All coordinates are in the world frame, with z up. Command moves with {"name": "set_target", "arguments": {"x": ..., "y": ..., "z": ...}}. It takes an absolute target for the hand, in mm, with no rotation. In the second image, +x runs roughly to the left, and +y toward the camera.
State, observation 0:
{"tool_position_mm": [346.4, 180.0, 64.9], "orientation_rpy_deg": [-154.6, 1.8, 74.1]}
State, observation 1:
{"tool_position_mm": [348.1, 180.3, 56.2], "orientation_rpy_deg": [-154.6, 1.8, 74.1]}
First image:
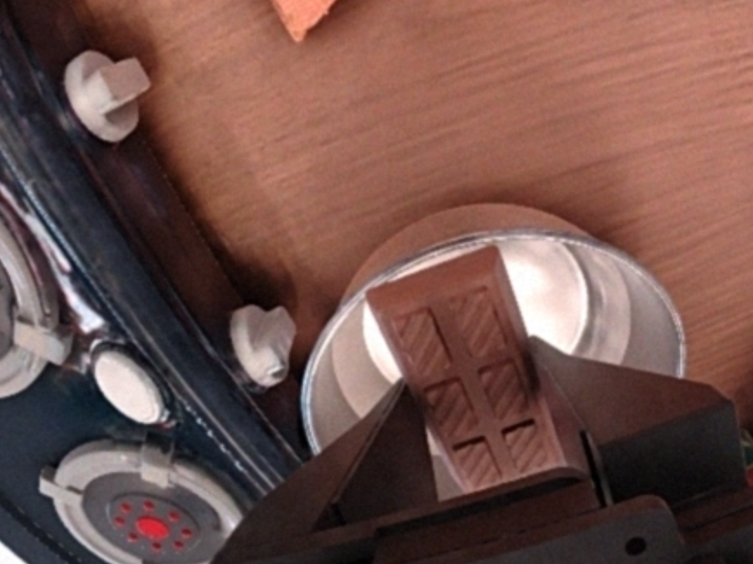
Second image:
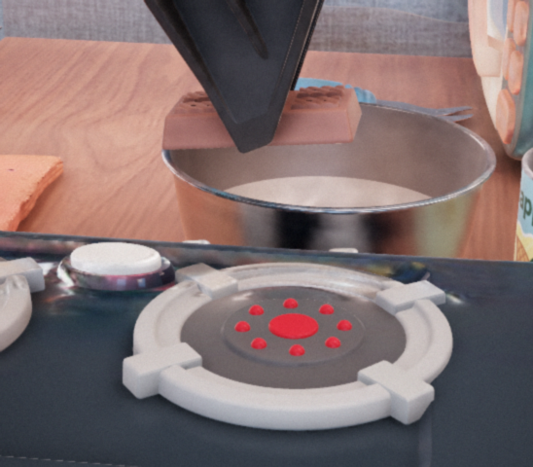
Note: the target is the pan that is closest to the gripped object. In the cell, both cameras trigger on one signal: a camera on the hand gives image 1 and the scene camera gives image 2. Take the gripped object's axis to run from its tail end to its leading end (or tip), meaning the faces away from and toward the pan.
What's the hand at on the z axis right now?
56.2
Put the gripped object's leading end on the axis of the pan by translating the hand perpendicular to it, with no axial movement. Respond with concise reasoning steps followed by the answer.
Now at [348.1, 180.3, 56.2]
Move by [-23.1, 2.9, 0.0]
x: 348.1 - 23.1 = 325.0
y: 180.3 + 2.9 = 183.2
z: 56.2 + 0.0 = 56.2
=> {"name": "set_target", "arguments": {"x": 325.0, "y": 183.2, "z": 56.2}}
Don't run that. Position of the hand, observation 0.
[346.4, 180.0, 64.9]
